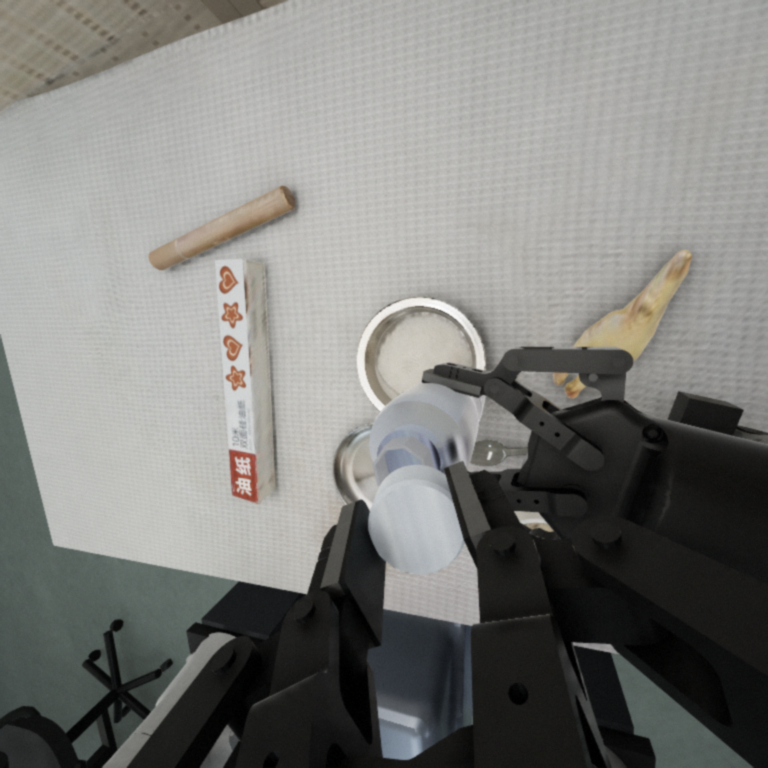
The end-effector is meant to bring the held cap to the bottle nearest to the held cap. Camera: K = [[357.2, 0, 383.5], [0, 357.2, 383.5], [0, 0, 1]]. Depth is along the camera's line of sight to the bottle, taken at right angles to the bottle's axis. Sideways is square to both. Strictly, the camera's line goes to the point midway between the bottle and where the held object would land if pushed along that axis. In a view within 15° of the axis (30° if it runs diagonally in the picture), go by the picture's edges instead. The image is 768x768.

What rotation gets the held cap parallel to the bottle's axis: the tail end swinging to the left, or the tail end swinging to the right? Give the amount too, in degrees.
left, 7°
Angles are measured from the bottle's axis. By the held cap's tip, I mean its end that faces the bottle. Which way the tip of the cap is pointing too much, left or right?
It points too much to the left.
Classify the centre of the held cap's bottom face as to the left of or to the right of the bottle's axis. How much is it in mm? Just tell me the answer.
right, 12.8 mm
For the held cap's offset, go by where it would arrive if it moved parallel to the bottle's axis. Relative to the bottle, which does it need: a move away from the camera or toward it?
away
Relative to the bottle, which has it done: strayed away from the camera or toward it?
toward
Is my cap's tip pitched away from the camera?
Yes.
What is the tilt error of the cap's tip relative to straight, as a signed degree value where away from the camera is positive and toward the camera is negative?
+11°
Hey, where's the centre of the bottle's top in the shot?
(399, 472)
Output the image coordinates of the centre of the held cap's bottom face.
(418, 507)
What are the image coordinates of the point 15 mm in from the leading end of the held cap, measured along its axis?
(416, 527)
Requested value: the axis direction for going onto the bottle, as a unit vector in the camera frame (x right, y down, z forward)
[0.32, -0.18, 0.93]
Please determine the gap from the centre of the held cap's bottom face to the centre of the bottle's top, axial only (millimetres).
26.3 mm
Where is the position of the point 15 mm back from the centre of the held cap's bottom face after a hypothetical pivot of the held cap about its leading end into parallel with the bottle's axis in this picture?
(407, 530)
